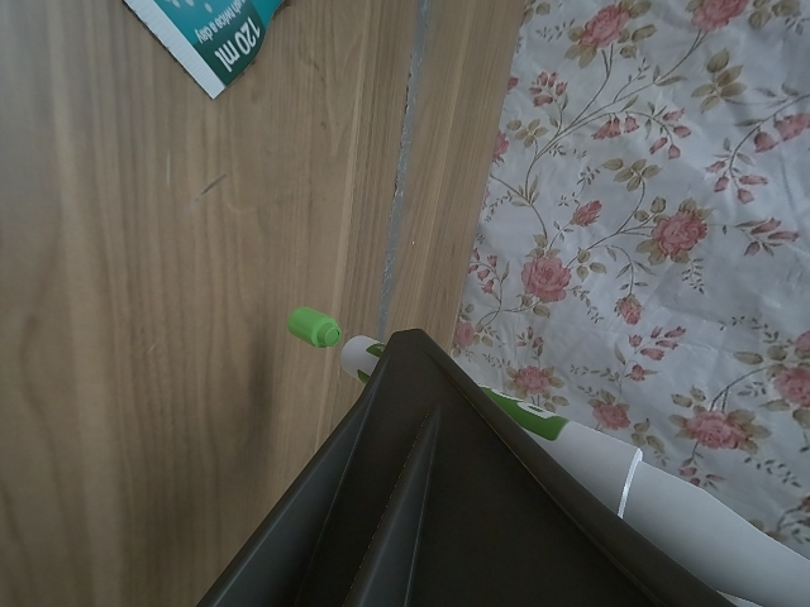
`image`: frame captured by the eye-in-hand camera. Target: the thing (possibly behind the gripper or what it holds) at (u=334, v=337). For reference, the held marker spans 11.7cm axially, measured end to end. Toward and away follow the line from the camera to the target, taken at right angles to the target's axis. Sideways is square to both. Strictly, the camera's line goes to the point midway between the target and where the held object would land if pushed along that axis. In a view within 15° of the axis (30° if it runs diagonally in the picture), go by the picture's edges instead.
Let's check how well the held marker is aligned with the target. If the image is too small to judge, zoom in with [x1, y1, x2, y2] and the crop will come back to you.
[270, 270, 400, 400]
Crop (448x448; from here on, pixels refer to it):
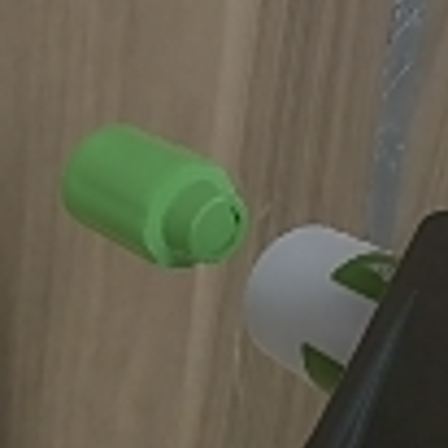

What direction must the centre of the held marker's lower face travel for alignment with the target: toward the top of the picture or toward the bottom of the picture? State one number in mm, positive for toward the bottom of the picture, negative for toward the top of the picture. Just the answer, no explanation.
-2.4

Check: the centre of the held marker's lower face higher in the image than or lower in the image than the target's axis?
lower

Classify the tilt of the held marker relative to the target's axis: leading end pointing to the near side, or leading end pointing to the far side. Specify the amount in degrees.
far side, 15°

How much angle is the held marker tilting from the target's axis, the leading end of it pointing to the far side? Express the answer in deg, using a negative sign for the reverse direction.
15

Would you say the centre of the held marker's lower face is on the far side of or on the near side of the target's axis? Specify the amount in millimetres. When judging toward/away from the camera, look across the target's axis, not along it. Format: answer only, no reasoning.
near side, 5.2 mm

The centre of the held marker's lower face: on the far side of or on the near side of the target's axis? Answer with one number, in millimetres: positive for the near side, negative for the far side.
5.2
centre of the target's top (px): (221, 230)
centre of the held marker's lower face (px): (302, 291)
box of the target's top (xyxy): [191, 195, 250, 266]
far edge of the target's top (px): (244, 242)
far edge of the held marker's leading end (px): (350, 315)
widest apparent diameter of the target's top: 75 px
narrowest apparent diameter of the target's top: 51 px
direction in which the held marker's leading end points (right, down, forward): [-0.65, -0.14, 0.74]
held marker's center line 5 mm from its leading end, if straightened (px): (331, 306)
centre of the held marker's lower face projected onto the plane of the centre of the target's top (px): (189, 234)
